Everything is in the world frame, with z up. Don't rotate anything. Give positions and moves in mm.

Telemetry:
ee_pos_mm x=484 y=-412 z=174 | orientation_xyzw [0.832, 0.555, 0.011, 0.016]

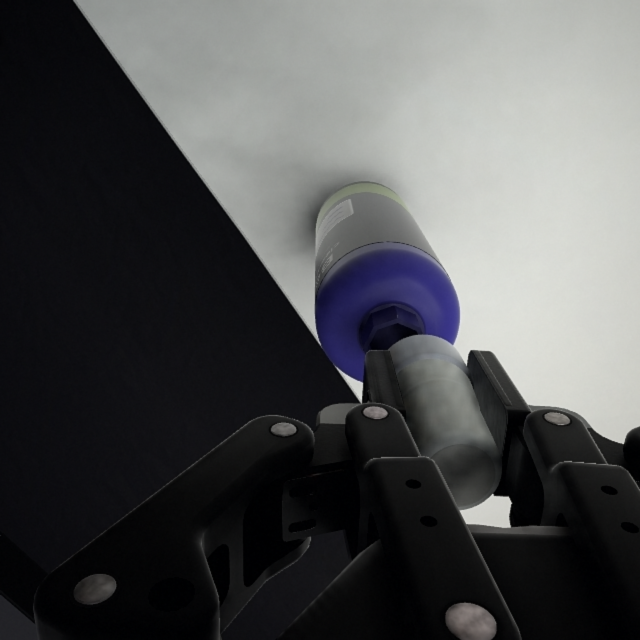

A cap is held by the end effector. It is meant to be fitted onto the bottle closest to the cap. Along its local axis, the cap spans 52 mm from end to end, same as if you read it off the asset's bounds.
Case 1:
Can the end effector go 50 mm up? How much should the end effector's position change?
x=0 y=0 z=50
